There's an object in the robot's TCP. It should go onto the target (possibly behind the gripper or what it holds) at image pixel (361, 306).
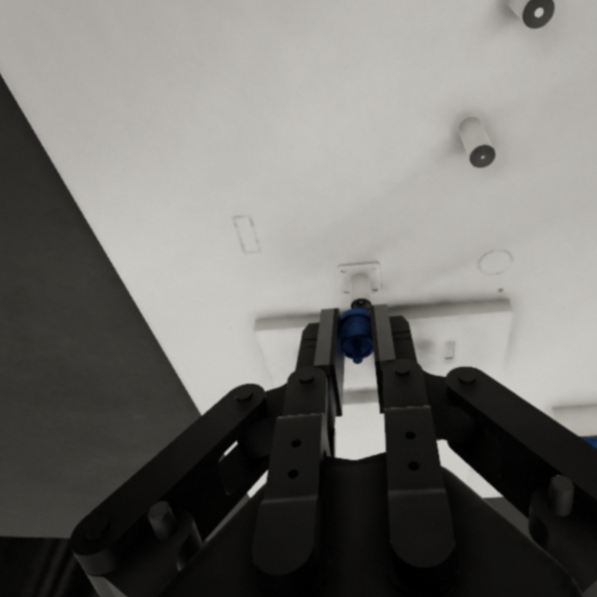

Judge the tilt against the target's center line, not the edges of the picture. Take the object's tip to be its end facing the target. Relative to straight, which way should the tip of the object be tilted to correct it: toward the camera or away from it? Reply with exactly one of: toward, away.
toward
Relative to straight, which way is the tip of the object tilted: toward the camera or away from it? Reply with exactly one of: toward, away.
away
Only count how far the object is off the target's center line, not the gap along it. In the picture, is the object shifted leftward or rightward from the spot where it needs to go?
It's shifted leftward.
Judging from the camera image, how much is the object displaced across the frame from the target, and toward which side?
2.2 mm toward the left
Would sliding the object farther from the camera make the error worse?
Yes
